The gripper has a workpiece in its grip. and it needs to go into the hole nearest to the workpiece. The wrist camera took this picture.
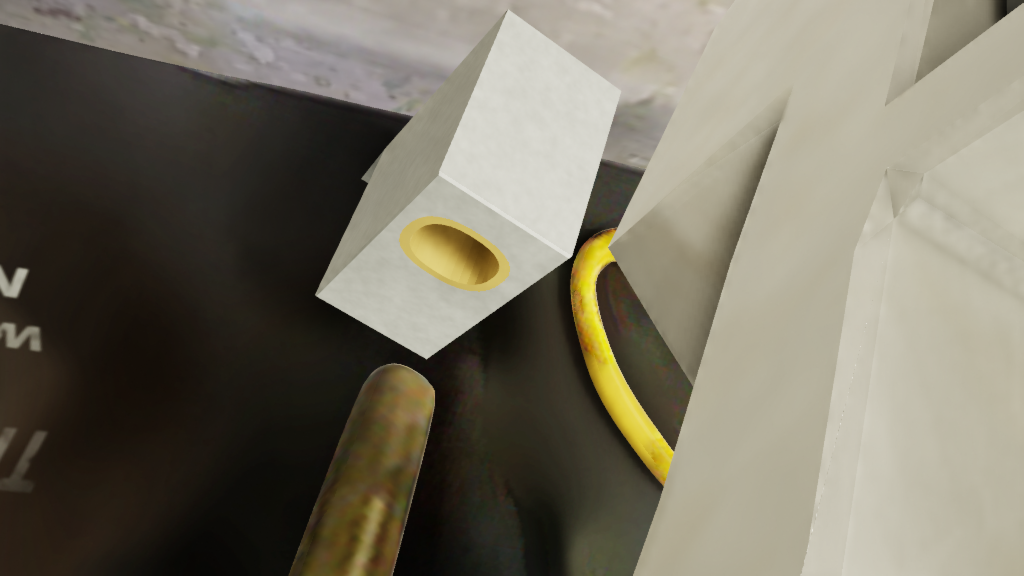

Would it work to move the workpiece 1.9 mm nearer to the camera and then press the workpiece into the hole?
No. Swing the workpiece's rear end 3° to the left and 14° further from the camera, pivoting on its leading end. Then make that move, and slide it straight in.

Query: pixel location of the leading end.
[402, 382]

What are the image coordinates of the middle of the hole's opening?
[454, 255]

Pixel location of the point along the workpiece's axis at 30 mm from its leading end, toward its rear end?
[355, 530]

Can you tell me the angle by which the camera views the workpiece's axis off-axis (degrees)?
48°

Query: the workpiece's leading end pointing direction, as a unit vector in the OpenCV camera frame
[0.15, -0.64, 0.75]

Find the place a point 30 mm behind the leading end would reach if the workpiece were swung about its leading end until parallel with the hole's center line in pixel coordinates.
[338, 549]

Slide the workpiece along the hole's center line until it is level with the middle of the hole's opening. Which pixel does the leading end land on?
[450, 260]

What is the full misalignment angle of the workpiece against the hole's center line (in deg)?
15°
